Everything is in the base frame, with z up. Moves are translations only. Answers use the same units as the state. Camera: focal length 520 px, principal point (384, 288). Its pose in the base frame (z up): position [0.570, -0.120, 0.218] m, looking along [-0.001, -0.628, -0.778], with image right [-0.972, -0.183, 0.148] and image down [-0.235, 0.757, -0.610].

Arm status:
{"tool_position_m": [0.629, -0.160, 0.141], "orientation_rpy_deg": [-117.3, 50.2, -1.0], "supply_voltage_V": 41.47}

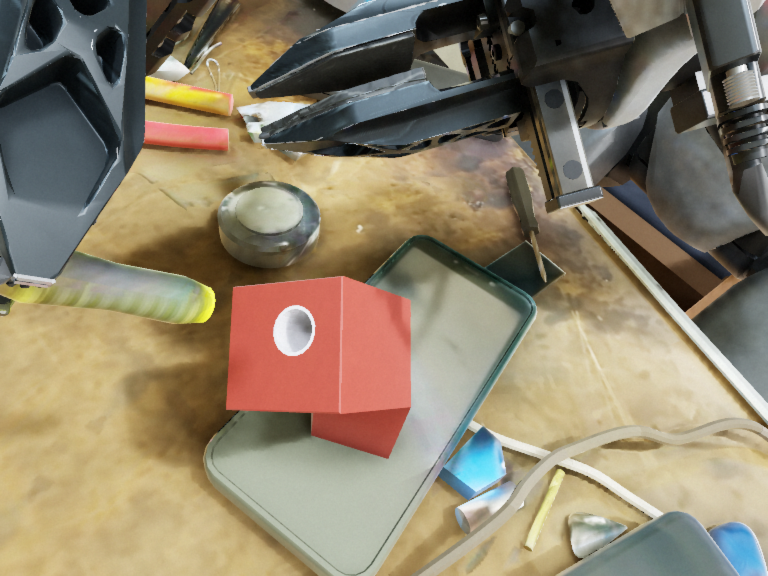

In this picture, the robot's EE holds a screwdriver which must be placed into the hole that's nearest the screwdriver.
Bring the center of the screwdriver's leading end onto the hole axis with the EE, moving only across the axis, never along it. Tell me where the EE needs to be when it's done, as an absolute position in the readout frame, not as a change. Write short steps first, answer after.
Now at [0.629, -0.160, 0.141]
Move by [-0.002, 0.003, -0.001]
x: 0.629 - 0.002 = 0.627
y: -0.160 + 0.003 = -0.157
z: 0.141 - 0.001 = 0.140
Answer: [0.627, -0.157, 0.140]

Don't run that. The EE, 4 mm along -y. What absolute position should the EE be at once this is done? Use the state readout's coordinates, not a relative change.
[0.629, -0.164, 0.141]

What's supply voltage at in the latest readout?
41.47 V
